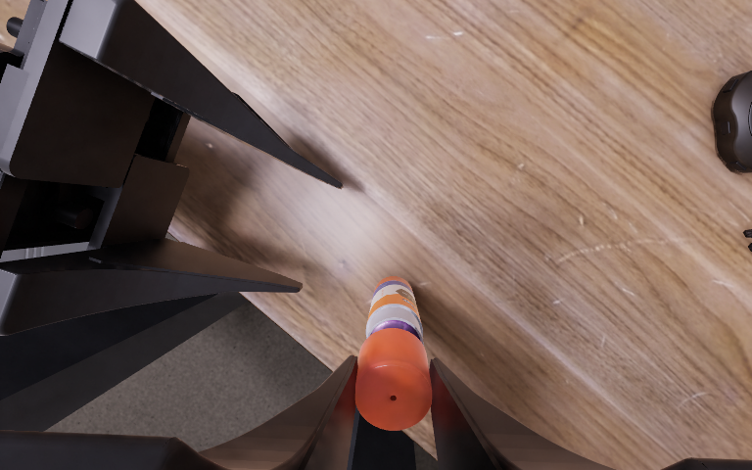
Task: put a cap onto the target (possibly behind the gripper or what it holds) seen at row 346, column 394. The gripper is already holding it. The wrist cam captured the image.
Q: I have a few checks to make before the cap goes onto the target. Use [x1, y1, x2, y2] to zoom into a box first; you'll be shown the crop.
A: [330, 280, 470, 420]
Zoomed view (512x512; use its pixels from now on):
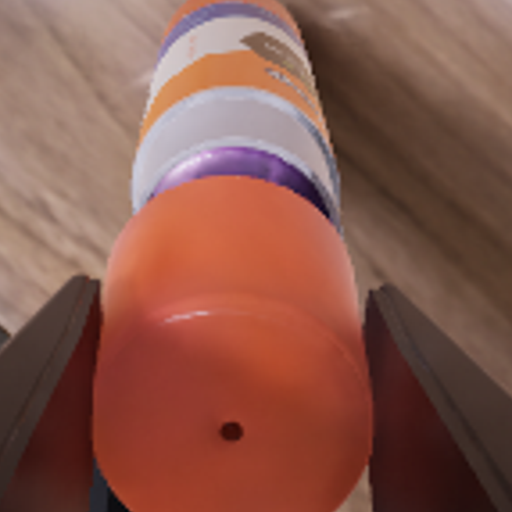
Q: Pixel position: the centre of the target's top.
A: x=236, y=243
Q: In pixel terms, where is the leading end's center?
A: x=229, y=290
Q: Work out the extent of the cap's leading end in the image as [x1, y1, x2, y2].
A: [104, 174, 354, 402]
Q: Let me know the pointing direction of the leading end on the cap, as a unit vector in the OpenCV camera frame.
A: [0.04, -0.20, 0.98]
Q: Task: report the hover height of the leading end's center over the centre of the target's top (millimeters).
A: 9.3 mm
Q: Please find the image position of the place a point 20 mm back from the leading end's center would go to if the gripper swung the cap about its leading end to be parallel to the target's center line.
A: x=230, y=374
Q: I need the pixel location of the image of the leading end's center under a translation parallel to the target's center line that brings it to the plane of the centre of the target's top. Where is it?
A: x=229, y=258
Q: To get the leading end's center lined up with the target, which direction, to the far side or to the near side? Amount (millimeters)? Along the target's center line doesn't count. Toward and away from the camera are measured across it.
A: Near side, 1.8 mm
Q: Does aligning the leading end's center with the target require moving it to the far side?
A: No
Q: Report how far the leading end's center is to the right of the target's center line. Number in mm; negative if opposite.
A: -0.8
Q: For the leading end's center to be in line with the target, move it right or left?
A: Right
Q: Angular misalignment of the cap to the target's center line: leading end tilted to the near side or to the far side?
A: Near side
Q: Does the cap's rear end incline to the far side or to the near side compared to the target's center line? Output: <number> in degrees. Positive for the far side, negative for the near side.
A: 8
